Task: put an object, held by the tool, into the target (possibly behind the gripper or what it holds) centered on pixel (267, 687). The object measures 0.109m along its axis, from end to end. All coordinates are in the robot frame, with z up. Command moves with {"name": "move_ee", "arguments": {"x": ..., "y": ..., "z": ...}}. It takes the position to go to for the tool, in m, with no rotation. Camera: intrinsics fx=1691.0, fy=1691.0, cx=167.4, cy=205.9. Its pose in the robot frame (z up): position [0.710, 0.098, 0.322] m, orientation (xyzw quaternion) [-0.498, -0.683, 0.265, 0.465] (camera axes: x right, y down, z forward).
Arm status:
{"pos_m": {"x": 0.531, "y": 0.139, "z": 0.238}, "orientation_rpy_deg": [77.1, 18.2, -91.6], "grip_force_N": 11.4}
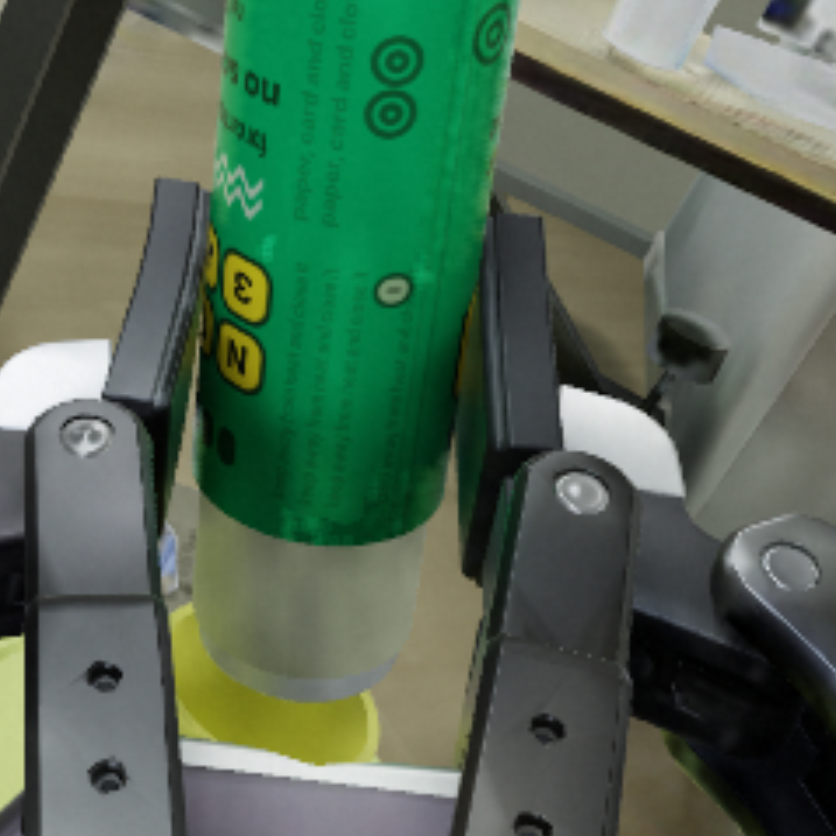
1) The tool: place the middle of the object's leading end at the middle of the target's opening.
{"name": "move_ee", "arguments": {"x": 0.531, "y": 0.139, "z": 0.229}}
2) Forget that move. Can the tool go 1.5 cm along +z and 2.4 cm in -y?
{"name": "move_ee", "arguments": {"x": 0.531, "y": 0.115, "z": 0.253}}
